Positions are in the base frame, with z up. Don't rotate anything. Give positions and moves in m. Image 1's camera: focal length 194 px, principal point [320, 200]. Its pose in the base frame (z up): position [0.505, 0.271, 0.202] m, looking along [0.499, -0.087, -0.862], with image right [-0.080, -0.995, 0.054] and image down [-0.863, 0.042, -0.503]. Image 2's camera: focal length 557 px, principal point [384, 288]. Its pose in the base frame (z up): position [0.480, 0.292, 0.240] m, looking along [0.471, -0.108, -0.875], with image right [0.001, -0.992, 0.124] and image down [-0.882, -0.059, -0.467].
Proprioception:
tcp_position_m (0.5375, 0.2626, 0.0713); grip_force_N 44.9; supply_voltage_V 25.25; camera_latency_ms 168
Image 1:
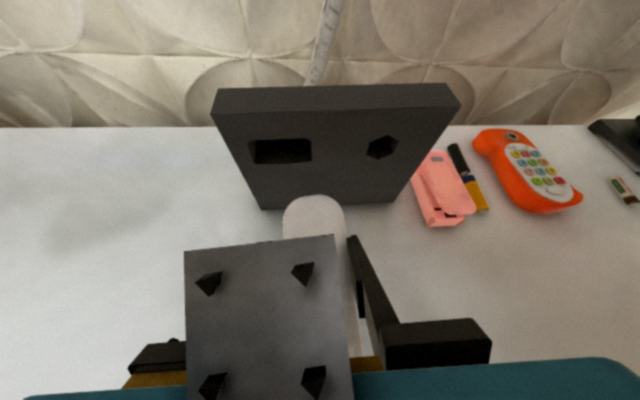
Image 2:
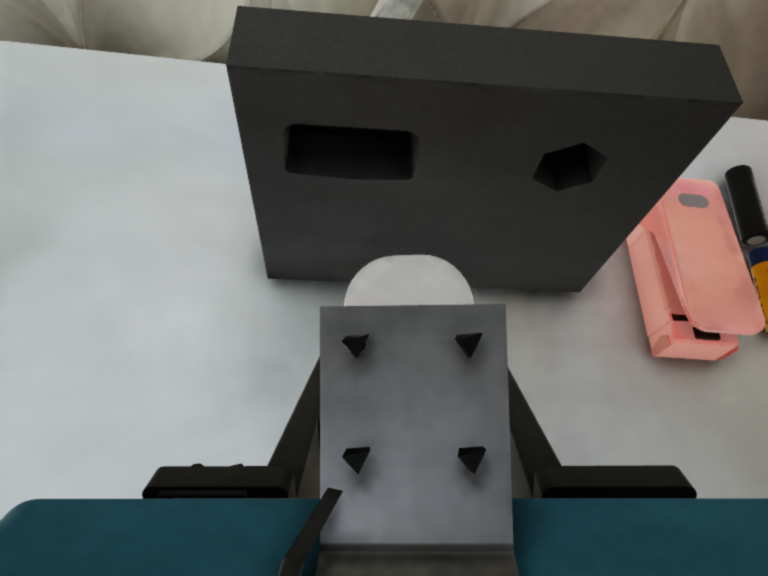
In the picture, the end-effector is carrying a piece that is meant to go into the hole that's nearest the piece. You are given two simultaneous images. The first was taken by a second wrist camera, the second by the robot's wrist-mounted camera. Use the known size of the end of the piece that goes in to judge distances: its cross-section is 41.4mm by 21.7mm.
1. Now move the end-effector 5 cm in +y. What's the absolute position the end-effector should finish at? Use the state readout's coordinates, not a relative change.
(0.5375, 0.3126, 0.0713)

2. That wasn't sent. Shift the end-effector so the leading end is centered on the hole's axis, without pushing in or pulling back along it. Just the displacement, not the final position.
(0.0000, 0.0210, 0.0120)
